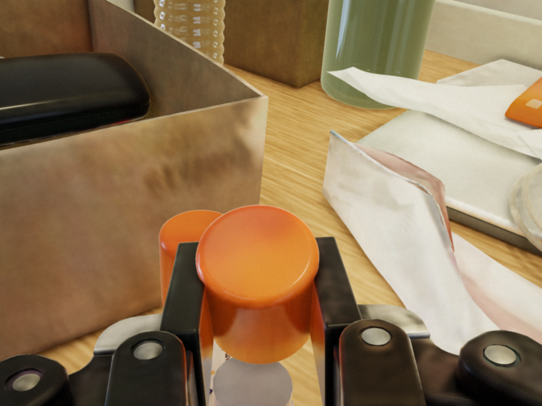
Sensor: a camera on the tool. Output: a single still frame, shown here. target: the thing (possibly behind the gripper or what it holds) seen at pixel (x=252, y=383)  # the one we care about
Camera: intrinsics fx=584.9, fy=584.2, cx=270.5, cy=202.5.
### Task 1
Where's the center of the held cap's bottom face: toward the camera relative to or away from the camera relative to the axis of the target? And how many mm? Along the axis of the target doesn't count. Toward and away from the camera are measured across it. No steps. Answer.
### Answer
2 mm away

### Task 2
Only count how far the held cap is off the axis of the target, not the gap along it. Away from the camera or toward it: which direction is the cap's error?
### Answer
Away from the camera.

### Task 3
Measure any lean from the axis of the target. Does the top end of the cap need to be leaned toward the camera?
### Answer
No

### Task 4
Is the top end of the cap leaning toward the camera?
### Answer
Yes

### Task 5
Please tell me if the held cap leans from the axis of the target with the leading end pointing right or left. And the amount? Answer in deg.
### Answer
4° right

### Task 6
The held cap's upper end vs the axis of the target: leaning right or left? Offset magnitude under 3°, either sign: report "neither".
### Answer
Left
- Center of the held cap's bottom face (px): (261, 313)
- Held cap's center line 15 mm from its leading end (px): (259, 281)
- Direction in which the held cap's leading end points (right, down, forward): [0.01, 0.63, 0.78]

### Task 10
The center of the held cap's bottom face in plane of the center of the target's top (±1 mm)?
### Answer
No
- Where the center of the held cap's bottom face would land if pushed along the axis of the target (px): (256, 377)
